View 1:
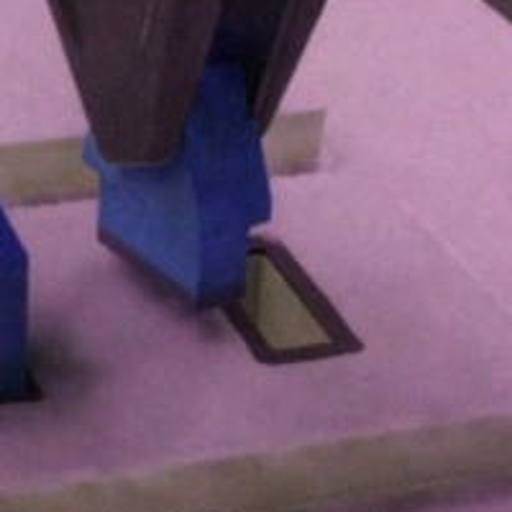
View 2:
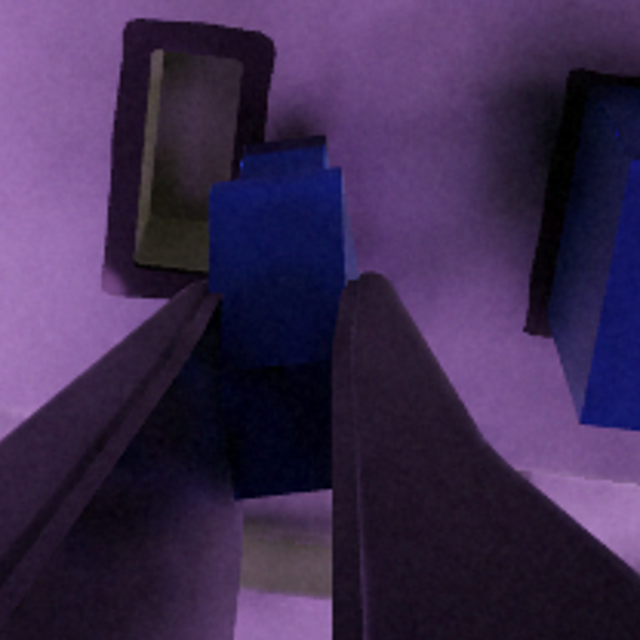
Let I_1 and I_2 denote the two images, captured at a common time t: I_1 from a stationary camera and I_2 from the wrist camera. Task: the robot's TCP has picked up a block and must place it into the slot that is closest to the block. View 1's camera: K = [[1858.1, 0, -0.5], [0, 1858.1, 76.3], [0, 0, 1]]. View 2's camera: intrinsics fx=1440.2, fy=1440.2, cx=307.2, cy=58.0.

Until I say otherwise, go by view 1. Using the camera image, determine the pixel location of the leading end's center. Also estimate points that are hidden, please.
[168, 268]
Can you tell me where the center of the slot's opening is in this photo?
[268, 296]
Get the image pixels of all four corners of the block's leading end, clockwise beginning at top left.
[96, 239], [143, 225], [245, 298], [195, 314]
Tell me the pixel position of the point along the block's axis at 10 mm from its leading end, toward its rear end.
[173, 187]
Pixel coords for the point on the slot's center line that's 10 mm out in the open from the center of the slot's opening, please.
[277, 217]
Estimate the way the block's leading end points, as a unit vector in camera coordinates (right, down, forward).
[-0.02, 0.91, 0.41]
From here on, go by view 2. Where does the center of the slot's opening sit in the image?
[186, 166]
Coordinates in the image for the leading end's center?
[303, 243]
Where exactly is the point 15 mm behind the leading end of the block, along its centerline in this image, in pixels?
[296, 340]
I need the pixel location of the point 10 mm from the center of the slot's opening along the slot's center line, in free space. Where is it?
[172, 216]
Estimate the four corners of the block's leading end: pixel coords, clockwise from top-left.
[244, 144], [326, 134], [359, 336], [281, 345]
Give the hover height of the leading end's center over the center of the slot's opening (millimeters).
2.3
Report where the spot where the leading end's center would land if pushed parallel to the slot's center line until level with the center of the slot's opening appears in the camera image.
[304, 230]
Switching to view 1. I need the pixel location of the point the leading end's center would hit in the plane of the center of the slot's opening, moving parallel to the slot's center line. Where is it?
[167, 286]
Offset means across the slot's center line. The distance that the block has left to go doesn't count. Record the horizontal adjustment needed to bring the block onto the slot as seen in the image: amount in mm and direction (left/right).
11.1 mm right
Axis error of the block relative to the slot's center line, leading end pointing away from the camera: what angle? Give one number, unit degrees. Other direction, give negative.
-2.1
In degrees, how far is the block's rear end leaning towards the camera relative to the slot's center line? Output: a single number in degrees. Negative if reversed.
-2.1
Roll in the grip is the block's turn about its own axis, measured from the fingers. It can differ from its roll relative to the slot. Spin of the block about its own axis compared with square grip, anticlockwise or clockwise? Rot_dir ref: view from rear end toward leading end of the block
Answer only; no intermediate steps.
Anticlockwise
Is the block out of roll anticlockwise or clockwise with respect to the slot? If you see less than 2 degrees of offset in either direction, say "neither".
Anticlockwise
